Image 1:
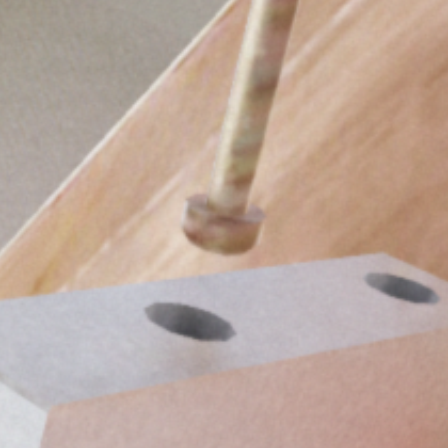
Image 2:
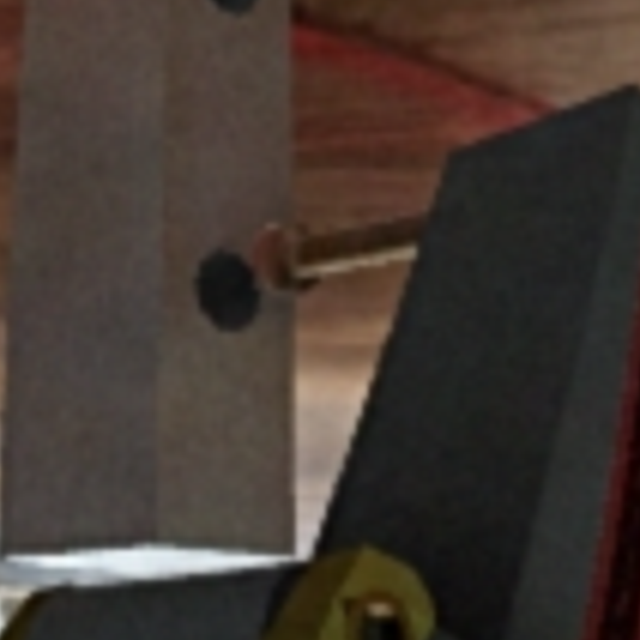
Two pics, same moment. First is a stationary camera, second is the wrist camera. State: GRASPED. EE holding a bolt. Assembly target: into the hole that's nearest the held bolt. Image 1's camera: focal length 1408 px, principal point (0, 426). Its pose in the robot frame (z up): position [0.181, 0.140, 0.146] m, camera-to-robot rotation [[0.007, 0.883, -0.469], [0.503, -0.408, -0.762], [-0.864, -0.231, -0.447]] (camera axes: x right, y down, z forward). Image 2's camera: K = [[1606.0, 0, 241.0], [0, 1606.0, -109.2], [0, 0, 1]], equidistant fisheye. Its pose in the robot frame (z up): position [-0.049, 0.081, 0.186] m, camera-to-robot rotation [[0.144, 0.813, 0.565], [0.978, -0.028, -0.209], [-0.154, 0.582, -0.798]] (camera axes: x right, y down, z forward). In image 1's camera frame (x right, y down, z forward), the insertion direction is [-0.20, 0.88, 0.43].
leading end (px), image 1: (217, 242)
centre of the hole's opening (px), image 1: (190, 321)
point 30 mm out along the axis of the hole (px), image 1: (268, 49)
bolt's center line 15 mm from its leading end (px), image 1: (250, 107)
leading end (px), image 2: (272, 262)
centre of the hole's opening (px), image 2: (228, 291)
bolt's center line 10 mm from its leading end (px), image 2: (331, 250)
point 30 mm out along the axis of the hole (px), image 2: (406, 238)
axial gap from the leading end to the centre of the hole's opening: 9 mm
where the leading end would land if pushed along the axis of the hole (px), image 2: (224, 276)
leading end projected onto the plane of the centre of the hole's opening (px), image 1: (195, 317)
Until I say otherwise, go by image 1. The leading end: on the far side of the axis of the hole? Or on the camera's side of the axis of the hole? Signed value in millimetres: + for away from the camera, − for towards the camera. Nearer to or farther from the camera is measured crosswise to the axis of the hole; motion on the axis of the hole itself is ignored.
2
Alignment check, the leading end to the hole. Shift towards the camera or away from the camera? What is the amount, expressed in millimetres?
2 mm towards
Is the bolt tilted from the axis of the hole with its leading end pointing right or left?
right
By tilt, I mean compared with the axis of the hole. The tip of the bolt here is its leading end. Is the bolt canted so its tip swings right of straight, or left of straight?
Right
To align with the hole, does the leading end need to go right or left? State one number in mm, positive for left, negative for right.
1
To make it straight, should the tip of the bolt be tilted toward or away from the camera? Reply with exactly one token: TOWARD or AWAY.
TOWARD
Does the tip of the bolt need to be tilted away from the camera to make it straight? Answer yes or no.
no
